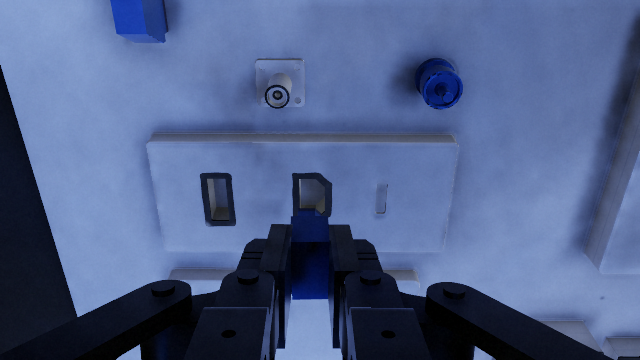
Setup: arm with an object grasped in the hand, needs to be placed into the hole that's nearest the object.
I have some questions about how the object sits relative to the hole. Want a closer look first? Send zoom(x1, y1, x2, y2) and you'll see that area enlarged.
zoom(240, 110, 420, 290)
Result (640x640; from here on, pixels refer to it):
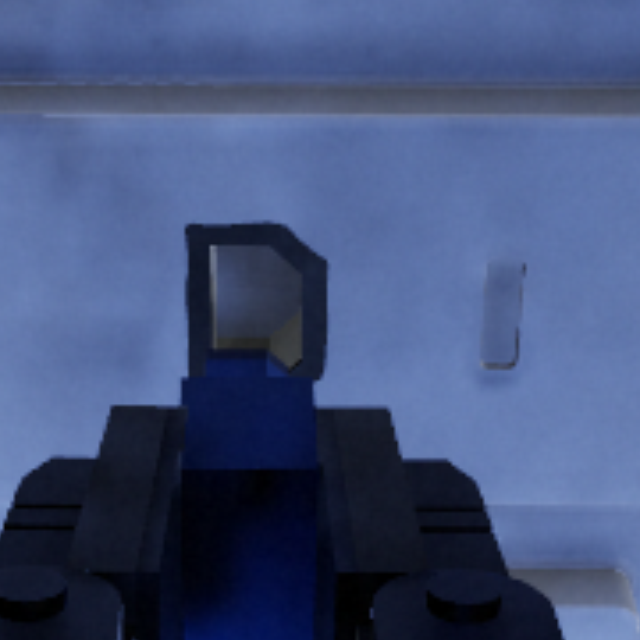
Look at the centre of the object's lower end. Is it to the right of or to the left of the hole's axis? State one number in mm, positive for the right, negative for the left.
-0.3
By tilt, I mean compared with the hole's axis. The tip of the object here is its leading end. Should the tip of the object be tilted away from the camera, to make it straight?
No
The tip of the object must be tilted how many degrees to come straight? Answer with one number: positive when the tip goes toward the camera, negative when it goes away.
+4.7°
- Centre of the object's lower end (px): [248, 422]
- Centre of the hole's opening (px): [254, 320]
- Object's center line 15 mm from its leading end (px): [248, 501]
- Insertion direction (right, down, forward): [0.00, -0.47, 0.88]
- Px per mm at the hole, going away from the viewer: 7.8
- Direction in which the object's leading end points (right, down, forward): [-0.02, -0.40, 0.92]
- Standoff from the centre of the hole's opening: 20.2 mm
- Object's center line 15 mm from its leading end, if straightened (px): [245, 512]
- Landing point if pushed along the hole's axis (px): [252, 321]
